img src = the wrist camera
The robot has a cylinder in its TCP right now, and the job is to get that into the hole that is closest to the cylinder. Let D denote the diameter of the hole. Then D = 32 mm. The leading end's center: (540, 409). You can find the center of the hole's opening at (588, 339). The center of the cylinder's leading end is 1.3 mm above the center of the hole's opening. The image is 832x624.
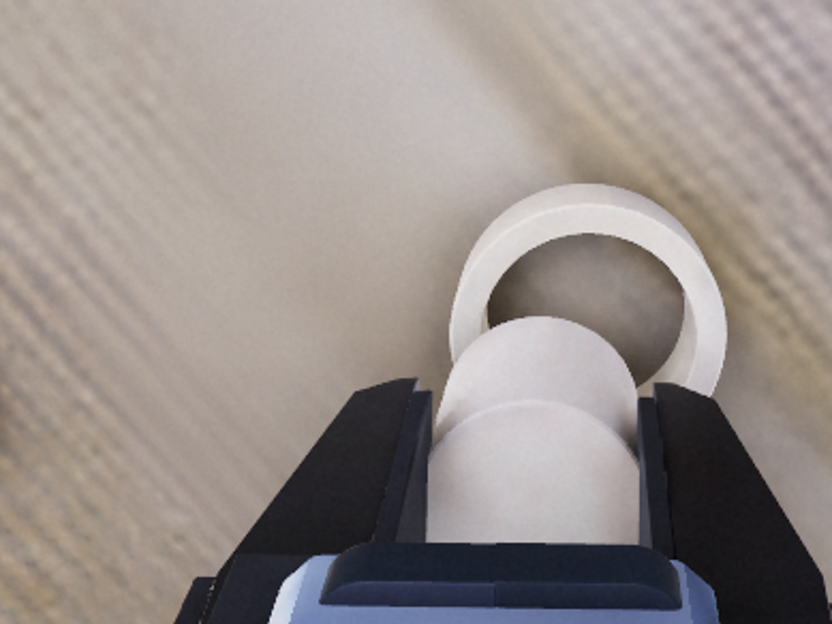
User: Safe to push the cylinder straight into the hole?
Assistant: No. Move the cylinder 7 mm right and 10 mm towards the camera. Then guide it straight in.

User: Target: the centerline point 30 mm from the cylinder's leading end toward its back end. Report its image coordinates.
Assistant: (532, 511)

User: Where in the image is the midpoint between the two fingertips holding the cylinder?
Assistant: (535, 445)

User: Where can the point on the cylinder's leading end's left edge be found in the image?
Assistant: (444, 411)

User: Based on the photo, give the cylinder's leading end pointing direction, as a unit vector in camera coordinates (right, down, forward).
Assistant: [0.02, -0.15, 0.99]

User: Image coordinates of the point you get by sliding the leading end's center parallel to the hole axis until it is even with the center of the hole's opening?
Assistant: (541, 405)
